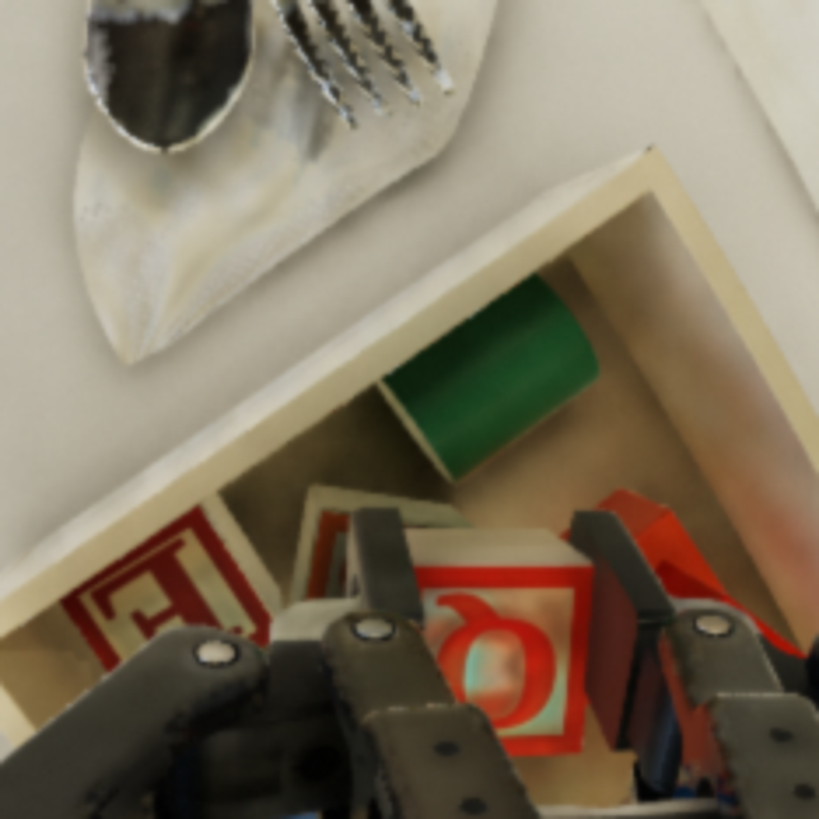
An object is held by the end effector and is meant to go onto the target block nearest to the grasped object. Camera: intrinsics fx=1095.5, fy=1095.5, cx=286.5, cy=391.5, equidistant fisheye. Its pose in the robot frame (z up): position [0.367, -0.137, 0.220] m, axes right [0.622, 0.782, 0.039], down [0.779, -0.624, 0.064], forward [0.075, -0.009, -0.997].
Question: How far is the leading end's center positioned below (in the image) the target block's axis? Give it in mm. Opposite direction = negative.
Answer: 0.7
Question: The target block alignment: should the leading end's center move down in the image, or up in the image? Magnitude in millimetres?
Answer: 0.7 mm up
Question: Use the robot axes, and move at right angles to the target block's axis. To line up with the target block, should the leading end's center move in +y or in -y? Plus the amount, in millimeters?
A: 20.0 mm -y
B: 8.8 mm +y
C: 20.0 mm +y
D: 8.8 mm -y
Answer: D
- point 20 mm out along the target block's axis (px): (404, 634)
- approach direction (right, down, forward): [-0.04, -0.06, 1.00]
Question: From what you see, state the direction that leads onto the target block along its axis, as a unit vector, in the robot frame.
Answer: [0.00, 0.00, -1.00]
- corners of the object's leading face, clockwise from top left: (376, 526), (549, 526), (538, 695), (370, 697)
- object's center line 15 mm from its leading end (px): (476, 637)
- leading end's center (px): (460, 613)
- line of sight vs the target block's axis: 17 deg
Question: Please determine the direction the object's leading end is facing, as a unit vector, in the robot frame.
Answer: [0.02, 0.01, -1.00]
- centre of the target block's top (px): (388, 603)
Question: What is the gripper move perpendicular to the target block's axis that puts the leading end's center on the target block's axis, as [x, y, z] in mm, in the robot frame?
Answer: [-7.8, -8.8, 0.0]
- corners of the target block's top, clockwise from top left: (318, 507), (486, 532), (454, 692), (290, 671)
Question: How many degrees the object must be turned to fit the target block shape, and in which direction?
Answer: 8° clockwise
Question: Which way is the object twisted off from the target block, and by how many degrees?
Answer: Counterclockwise, 8°
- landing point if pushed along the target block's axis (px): (453, 604)
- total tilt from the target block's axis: 1 deg
